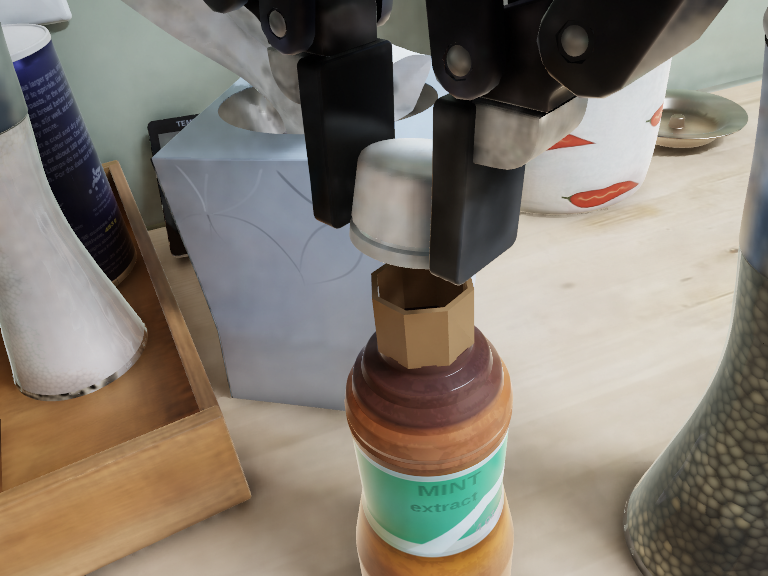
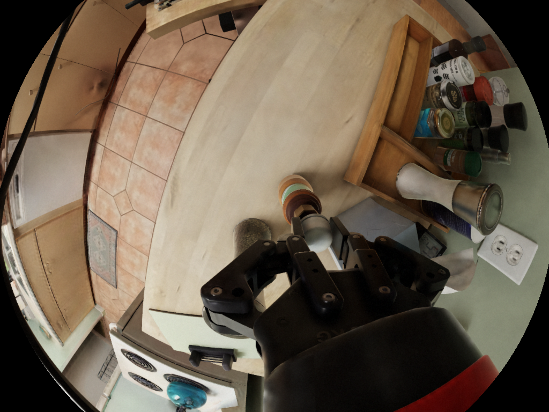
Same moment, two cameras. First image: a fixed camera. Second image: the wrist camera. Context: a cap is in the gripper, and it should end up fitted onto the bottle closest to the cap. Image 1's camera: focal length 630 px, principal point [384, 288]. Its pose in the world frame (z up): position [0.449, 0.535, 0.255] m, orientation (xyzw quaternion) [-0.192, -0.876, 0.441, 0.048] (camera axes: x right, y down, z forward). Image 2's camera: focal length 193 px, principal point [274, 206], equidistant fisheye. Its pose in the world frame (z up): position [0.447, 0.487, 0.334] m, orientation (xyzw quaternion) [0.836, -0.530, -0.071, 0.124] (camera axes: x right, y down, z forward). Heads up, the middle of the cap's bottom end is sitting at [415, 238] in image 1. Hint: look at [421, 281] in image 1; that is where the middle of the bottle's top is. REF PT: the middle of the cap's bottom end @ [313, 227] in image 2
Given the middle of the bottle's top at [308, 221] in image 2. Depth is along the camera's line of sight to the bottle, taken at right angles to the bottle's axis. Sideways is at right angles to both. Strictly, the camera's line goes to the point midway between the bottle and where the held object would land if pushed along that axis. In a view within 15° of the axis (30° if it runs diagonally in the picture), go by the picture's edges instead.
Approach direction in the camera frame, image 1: [0.09, 0.79, 0.61]
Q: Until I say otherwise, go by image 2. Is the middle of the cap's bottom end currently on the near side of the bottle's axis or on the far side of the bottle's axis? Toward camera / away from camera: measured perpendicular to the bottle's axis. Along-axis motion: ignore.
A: Far side
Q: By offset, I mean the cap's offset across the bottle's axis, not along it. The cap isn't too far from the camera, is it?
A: Yes, it is.
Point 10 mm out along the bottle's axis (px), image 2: [310, 225]
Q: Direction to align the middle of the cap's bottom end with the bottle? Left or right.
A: Left
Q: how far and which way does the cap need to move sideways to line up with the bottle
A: 1.6 mm left
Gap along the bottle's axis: 9.0 mm
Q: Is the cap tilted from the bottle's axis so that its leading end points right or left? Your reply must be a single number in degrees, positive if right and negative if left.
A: 7
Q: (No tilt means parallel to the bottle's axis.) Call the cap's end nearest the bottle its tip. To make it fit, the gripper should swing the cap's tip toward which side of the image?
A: Left
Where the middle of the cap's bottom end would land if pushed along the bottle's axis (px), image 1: [417, 270]
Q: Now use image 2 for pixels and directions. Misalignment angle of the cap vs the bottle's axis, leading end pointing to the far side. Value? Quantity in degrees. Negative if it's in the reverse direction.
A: -10
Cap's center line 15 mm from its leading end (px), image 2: [316, 237]
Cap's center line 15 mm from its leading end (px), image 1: [422, 175]
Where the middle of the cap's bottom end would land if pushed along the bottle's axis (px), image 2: [311, 224]
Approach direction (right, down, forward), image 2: [-0.01, -0.28, 0.96]
